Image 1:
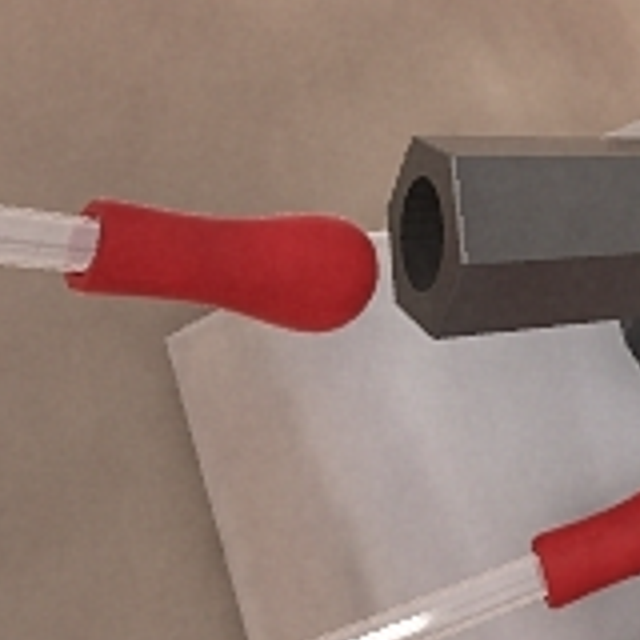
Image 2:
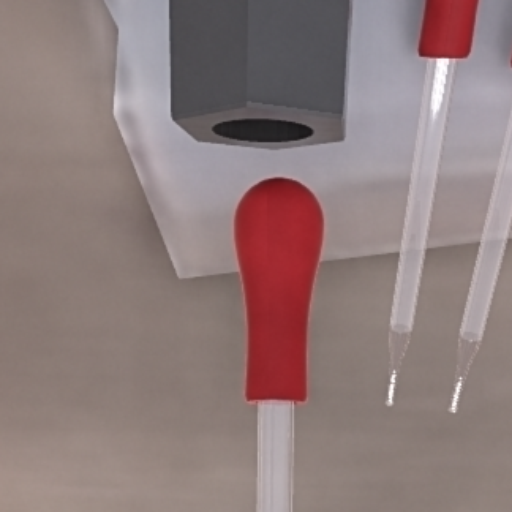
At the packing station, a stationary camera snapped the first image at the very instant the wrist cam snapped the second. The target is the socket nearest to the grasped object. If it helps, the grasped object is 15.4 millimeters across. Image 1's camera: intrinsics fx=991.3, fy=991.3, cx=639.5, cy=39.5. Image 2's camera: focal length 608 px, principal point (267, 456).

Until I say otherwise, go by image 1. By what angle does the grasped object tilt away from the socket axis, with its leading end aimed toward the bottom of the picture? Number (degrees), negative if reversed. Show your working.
Leading end at (368, 279)
30 mm back along its center line: (152, 252)
If it were straight, that would be at (127, 296)
The difference has a component of 42.5 px toward the top of the picture
At about 8.57 px/mm, that's 42.5 / 8.57 = 5.0 mm
Its tail end leans asin(5.0 / 30) = 10° that way, so its leading end points toward the bottom of the picture
Final answer: 10

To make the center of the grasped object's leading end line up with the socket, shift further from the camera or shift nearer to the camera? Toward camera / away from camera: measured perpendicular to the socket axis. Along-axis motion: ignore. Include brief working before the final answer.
Image 1: leading end at (368, 279), socket at (421, 233)
Image 2: leading end at (279, 182), socket at (262, 131)
Let g be the gap along the axis, d the offset away from image 1's camera, and s the offset downward in image 1
s ≈ 5.8 mm
In image 1 it looks 7.2 mm out along the axis: 0.93 g + 0.37 d - 0.01 s = 7.2
In image 2 it looks 3.0 mm across the axis (right is positive): -0.55 d + 0.83 s = 3.0
Solving: g = 6.5 mm, d = 3.3 mm
Final answer: Nearer

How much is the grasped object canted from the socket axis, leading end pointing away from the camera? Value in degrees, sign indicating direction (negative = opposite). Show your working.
If it were straight, the grasped object would be seen about 71° from end-on
It's seen about 56° from end-on
Its tail end leans 71 - 56 = 15° nearer to the camera, so its leading end points further from the camera
Final answer: 15

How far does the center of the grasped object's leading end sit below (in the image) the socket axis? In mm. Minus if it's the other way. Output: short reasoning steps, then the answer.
Leading end at (368, 279), socket at (421, 233)
Gap along the axis ≈ 6.5 mm
Pushed straight in, it lands at (412, 276)
Its miss has a component of 41.8 px toward the bottom of the picture
Scale that way ≈ 7.2 px/mm
Offset = 41.8 / 7.2 = 5.8 mm
Final answer: 5.8
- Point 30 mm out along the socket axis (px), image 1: (191, 244)
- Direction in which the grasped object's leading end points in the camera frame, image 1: [0.65, 0.27, 0.71]
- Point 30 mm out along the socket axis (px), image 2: (258, 325)
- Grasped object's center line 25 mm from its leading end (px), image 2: (277, 328)
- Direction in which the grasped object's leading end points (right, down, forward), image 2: [0.02, -1.00, 0.02]
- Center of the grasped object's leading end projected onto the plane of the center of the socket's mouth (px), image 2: (280, 140)

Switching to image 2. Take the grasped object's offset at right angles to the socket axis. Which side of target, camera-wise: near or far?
Far.
